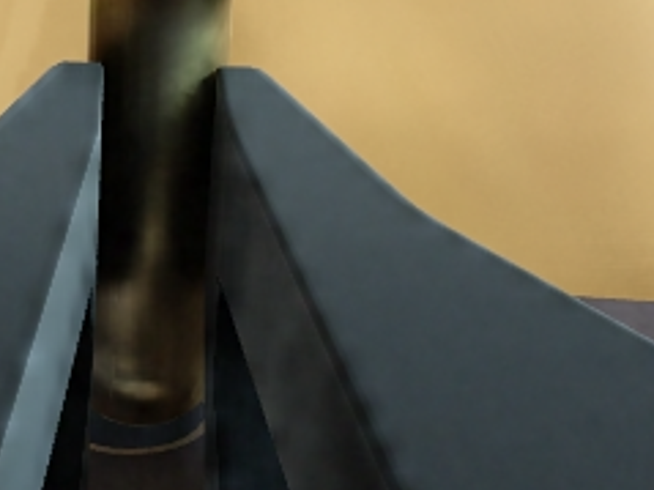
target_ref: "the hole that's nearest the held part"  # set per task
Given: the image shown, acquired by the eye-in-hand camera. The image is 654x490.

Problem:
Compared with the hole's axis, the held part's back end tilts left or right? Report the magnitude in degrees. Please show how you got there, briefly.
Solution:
Leading end at x=141, y=398
20 mm back along its center line: x=147, y=143
If it were straight, that would be at x=143, y=130
The difference has a component of 3.1 px right
At about 15.85 px/mm, that's 3.1 / 15.85 = 0.2 mm
Its back end leans asin(0.2 / 20) = 1° that way, so its leading end points left
Final answer: right, 1 deg
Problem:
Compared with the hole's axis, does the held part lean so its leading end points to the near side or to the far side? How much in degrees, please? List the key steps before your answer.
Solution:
If it were straight, the held part would be seen about 56° from end-on
It's seen about 51° from end-on
Its back end leans 56 - 51 = 5° to the near side, so its leading end points to the far side
Final answer: far side, 5 deg
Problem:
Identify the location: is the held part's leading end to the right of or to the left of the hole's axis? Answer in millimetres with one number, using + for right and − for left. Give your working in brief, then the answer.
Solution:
Leading end at x=141, y=398, hole at x=131, y=409
Gap along the axis ≈ 1.0 mm
Pushed straight in, it lands at x=141, y=410
Its miss has a component of 10.2 px right
Scale that way ≈ 14.95 px/mm
Offset = 10.2 / 14.95 = 0.7 mm
Final answer: 0.7
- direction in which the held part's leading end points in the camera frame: [-0.05, 0.91, 0.42]
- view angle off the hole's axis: 55 deg
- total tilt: 5 deg
